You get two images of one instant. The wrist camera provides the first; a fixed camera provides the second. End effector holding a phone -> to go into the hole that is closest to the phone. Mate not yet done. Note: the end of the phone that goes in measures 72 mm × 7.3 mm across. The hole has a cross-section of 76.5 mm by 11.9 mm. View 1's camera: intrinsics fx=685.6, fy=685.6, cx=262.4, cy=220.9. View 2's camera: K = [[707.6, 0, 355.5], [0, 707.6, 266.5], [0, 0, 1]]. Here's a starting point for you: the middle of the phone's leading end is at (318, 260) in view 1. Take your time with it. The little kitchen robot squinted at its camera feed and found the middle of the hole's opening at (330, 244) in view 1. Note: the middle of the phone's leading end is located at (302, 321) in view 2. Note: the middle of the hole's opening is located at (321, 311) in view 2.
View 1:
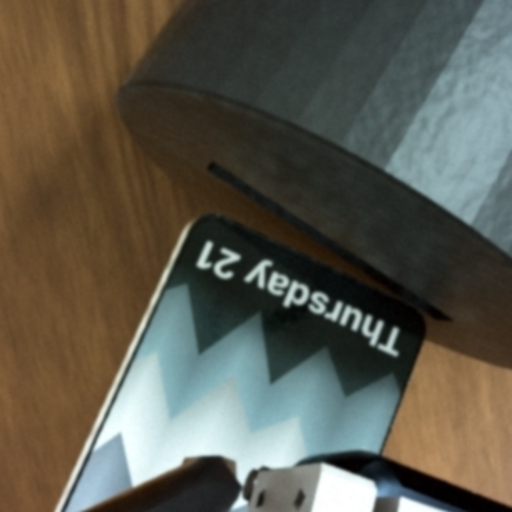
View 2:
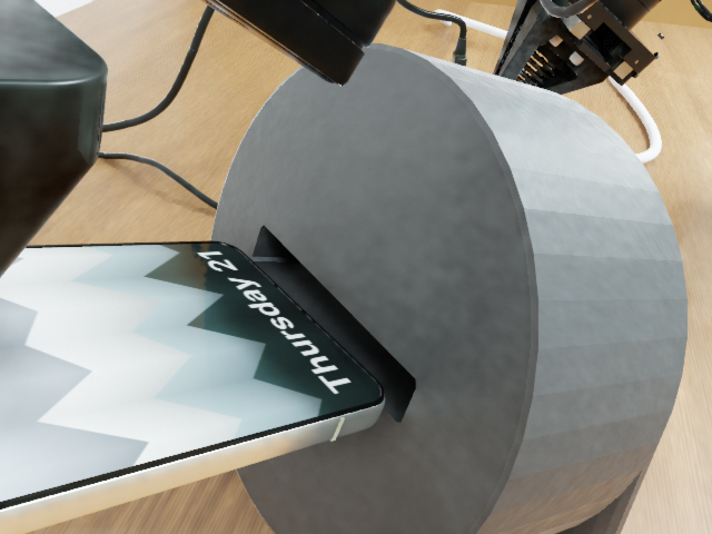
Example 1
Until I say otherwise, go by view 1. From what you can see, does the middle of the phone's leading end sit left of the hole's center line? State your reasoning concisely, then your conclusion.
Leading end at (318, 260), hole at (330, 244)
Gap along the axis ≈ 4.7 mm
Pushed straight in, it lands at (326, 245)
Its miss has a component of 2.3 px left
Scale that way ≈ 3.76 px/mm
Offset = 2.3 / 3.76 = 0.6 mm
So: yes
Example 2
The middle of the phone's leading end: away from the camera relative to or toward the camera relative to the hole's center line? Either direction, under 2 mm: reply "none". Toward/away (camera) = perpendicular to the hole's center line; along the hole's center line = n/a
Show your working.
View 1: leading end at (318, 260), hole at (330, 244)
View 2: leading end at (302, 321), hole at (321, 311)
Let g be the gap along the axis, d the offset away from view 1's camera, and s the offset to the right in view 1
s ≈ -0.6 mm
In view 1 it looks 5.3 mm out along the axis: 0.97 g + 0.22 d = 5.3
In view 2 it looks 2.6 mm across the axis (down is positive): 0.94 d + 0.35 s = 2.6
Solving: g = 4.8 mm, d = 3.0 mm
So: away
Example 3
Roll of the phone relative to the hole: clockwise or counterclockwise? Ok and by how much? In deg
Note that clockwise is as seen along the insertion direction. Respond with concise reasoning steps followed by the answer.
Across its leading end, its midline runs from (208, 208) to (421, 309)
Matched to the hole, that would run from (207, 209) to (423, 309)
So it's rolled about 2° clockwise
So: clockwise, 2 degrees
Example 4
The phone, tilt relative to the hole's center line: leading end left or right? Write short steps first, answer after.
Leading end at (318, 260)
50 mm back along its center line: (243, 439)
If it were straight, that would be at (219, 427)
The difference has a component of 27.3 px right
At about 3.97 px/mm, that's 27.3 / 3.97 = 6.9 mm
Its back end leans asin(6.9 / 50) = 8° that way, so its leading end points left
So: left
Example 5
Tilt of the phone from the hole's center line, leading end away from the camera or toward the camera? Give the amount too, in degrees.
toward, 2 degrees
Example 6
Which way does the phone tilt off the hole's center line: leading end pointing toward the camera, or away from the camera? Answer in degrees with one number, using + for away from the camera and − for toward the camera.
-2
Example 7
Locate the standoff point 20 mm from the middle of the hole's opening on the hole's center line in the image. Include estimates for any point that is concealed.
(292, 309)
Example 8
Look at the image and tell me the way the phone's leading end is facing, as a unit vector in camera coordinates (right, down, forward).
[0.39, -0.90, 0.19]
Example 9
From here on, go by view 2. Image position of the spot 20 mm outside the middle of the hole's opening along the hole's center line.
(253, 312)
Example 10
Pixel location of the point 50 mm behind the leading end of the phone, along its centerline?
(117, 346)
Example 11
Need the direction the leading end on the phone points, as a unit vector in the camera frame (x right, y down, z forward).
[0.70, -0.05, 0.71]
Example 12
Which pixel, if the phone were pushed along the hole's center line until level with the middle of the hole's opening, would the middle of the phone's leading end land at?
(318, 321)
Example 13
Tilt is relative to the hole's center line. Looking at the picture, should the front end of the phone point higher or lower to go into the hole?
lower
